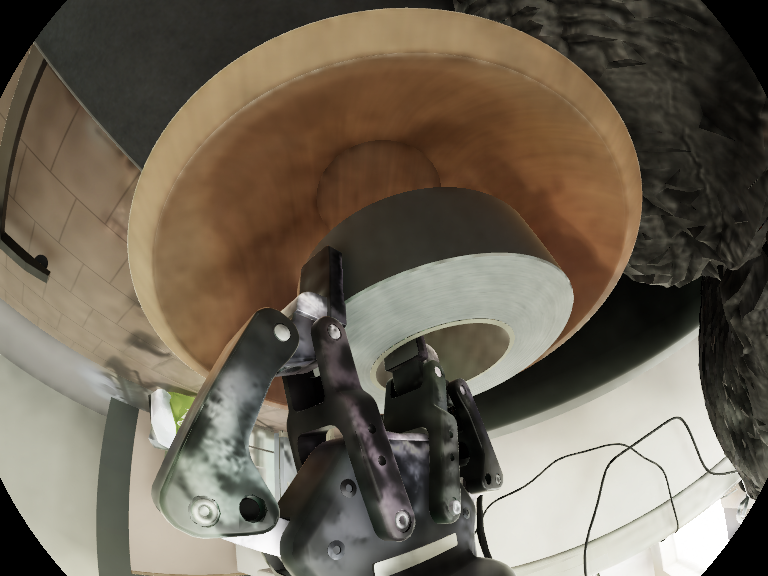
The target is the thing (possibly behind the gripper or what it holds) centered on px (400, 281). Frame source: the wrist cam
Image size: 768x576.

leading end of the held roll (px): [423, 297]
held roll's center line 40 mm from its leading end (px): [440, 351]
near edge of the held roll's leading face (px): [399, 193]
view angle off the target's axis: 49°
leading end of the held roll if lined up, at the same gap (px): [405, 301]
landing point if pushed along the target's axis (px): [417, 276]

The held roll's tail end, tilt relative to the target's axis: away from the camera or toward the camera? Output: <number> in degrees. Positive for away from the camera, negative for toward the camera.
-1

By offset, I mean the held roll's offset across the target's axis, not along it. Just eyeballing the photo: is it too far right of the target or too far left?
It's too far right.

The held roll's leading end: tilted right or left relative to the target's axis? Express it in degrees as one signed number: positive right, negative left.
-1
